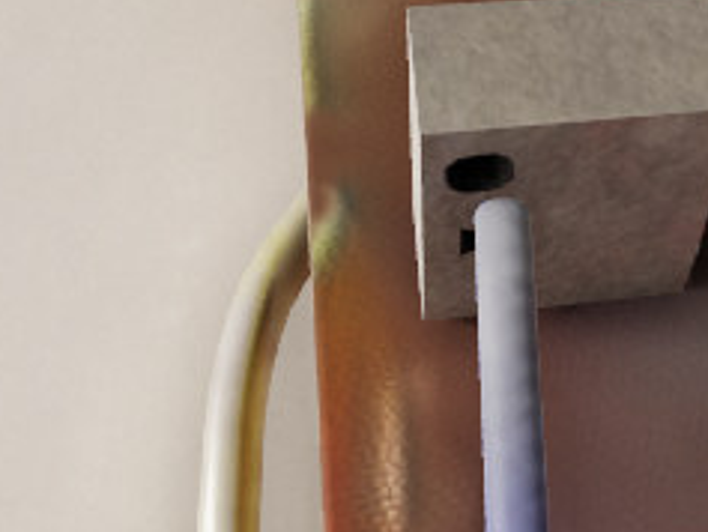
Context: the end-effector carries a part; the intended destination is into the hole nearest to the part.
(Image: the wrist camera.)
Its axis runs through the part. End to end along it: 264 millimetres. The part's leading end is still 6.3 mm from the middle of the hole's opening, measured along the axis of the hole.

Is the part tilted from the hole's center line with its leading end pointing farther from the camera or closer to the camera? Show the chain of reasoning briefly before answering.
Leading end at [502, 206]
30 mm back along its center line: [514, 454]
If it were straight, that would be at [534, 441]
The difference has a component of 11.7 px farther from the camera
At about 3.23 px/mm, that's 11.7 / 3.23 = 3.6 mm
Its tail end leans asin(3.6 / 30) = 7° that way, so its leading end points closer to the camera
=> Closer
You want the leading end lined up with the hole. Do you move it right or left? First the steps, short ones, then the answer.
Leading end at [502, 206], hole at [479, 173]
Gap along the axis ≈ 6.3 mm
Pushed straight in, it lands at [496, 164]
Its miss has a component of 18.0 px right
Scale that way ≈ 7.88 px/mm
Offset = 18.0 / 7.88 = 2.3 mm
=> Left
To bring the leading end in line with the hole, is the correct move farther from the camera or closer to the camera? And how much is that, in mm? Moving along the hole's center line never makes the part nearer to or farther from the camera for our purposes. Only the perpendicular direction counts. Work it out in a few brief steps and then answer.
Leading end at [502, 206], hole at [479, 173]
Gap along the axis ≈ 6.3 mm
Pushed straight in, it lands at [496, 164]
Its miss has a component of 7.0 px closer to the camera
Scale that way ≈ 4.19 px/mm
Offset = 7.0 / 4.19 = 1.7 mm
=> 1.7 mm farther
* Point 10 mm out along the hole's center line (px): [488, 242]
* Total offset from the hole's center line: 2.8 mm
